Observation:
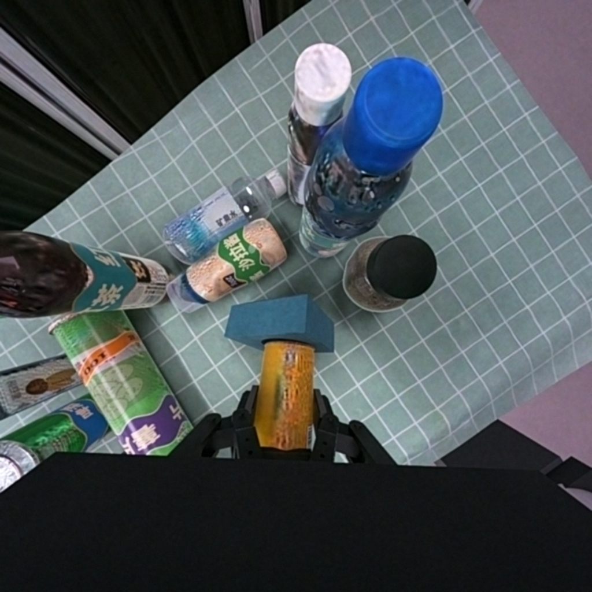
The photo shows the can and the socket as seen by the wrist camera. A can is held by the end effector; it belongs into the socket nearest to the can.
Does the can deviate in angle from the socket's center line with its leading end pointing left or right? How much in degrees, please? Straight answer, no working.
Left, 1°

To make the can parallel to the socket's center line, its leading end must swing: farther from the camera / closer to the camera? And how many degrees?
Farther, 1°

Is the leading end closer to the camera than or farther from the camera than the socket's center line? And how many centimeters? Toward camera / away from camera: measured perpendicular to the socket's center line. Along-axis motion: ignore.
Hard to tell from this view: somewhere between 0.3 cm closer and 1.7 cm farther. A closer look or another angle would help.
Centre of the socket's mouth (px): (286, 345)
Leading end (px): (289, 346)
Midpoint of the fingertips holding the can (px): (285, 398)
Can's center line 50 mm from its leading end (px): (285, 403)
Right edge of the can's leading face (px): (314, 348)
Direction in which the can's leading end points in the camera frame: [0.07, -0.90, 0.43]
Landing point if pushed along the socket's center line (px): (289, 345)
